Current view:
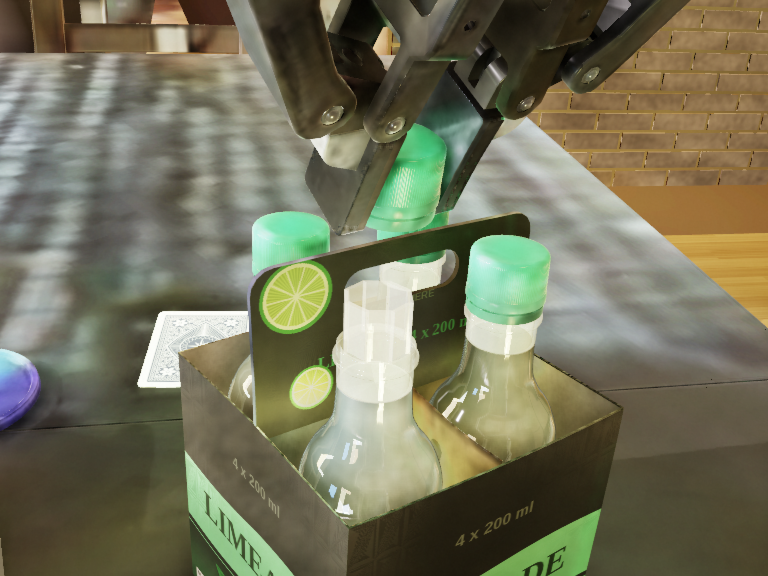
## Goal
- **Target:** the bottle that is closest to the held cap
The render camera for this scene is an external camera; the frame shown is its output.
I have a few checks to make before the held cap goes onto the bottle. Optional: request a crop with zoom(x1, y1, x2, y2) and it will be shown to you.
zoom(260, 100, 530, 370)
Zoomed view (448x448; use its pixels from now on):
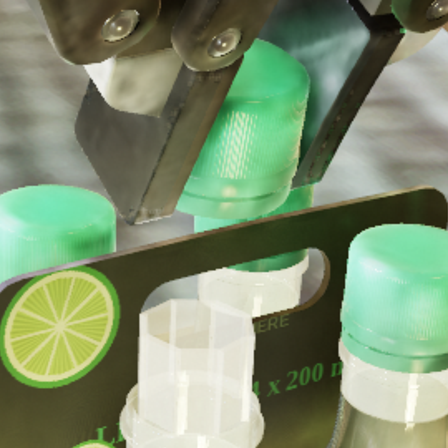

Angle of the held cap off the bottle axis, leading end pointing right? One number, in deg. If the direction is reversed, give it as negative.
-5

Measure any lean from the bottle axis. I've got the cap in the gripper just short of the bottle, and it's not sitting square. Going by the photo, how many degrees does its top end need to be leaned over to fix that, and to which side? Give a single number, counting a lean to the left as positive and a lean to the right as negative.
5°

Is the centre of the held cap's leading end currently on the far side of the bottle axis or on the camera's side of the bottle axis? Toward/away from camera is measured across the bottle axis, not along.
camera's side

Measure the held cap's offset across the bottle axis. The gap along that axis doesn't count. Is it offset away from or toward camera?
Toward

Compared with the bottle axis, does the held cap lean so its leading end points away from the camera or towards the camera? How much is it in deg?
8 degrees away

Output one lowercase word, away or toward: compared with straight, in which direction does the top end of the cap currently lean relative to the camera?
toward
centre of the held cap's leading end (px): [213, 179]
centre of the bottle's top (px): [196, 325]
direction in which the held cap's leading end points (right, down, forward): [-0.13, 0.81, 0.57]
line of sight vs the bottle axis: 62 degrees
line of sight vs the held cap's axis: 60 degrees
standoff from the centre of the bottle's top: 2.79 cm
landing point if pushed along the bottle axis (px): [205, 329]
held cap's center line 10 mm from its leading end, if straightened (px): [216, 120]
